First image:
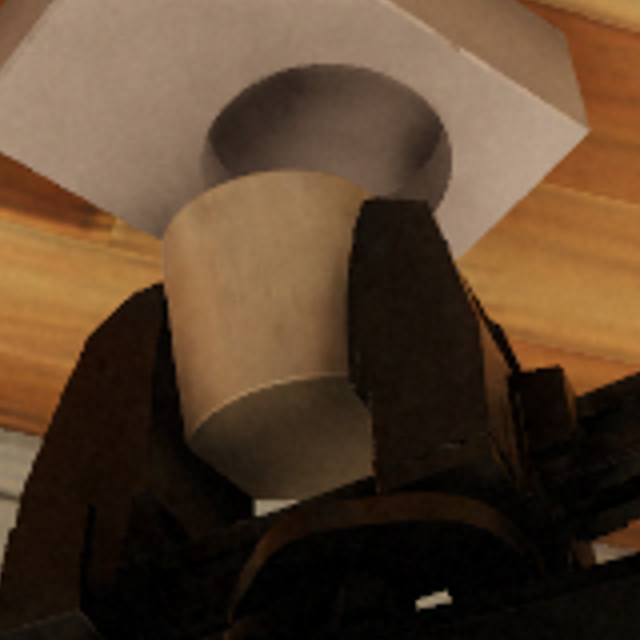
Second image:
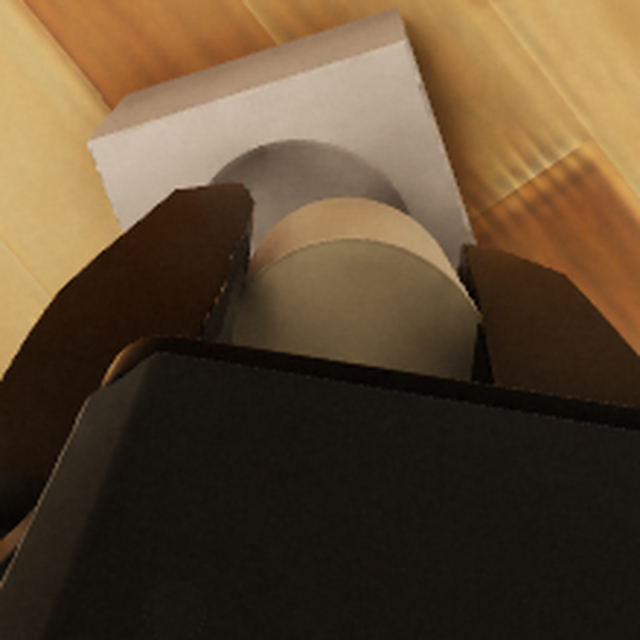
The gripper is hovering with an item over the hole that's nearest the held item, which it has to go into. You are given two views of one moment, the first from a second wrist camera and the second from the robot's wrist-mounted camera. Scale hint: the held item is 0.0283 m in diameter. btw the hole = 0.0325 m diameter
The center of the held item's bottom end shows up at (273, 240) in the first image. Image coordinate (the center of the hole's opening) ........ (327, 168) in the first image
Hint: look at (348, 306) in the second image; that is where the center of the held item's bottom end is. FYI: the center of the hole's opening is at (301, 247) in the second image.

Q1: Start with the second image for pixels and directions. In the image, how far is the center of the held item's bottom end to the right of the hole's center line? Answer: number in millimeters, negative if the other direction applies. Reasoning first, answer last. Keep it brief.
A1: Leading end at (348, 306), hole at (301, 247)
Gap along the axis ≈ 12.0 mm
Pushed straight in, it lands at (348, 263)
Its miss has a component of 48.5 px to the right
Scale that way ≈ 7.0 px/mm
Offset = 48.5 / 7.0 = 6.9 mm
=> 6.9
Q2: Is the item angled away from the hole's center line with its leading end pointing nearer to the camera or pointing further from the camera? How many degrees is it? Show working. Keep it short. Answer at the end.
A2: Leading end at (348, 306)
20 mm back along its center line: (351, 354)
If it were straight, that would be at (349, 401)
The difference has a component of 43.5 px nearer to the camera
At about 8.34 px/mm, that's 43.5 / 8.34 = 5.2 mm
Its back end leans asin(5.2 / 20) = 15° that way, so its leading end points further from the camera
=> Further, 15 degrees
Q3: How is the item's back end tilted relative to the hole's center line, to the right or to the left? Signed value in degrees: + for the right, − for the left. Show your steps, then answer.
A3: Leading end at (348, 306)
20 mm back along its center line: (351, 354)
If it were straight, that would be at (349, 401)
The difference has a component of 0.1 px to the right
At about 9.28 px/mm, that's 0.1 / 9.28 = 0.0 mm
Its back end leans asin(0.0 / 20) = 0° that way
=> 0
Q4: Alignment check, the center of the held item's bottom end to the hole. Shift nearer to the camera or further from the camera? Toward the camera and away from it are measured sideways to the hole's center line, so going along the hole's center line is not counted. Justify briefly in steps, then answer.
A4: The second image: leading end at (348, 306), hole at (301, 247)
The first image: leading end at (273, 240), hole at (327, 168)
Let g be the gap along the axis, d the offset away from the second image's camera, and s the offset to the right in the second image
s ≈ 6.9 mm
In the second image it looks 6.6 mm out along the axis: 0.44 g + 0.9 d - 0.05 s = 6.6
In the first image it looks 8.8 mm out along the axis: 0.61 g - 0.69 d + 0.39 s = 8.8
Solving: g = 12.1 mm, d = 1.8 mm
=> Nearer
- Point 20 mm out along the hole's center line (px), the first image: (331, 269)
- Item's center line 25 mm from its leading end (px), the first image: (303, 411)
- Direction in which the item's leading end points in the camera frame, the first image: [-0.17, -0.70, 0.69]
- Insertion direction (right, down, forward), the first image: [-0.04, -0.53, 0.85]
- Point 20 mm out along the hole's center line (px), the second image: (292, 322)
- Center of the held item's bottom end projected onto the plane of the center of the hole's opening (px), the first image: (274, 180)
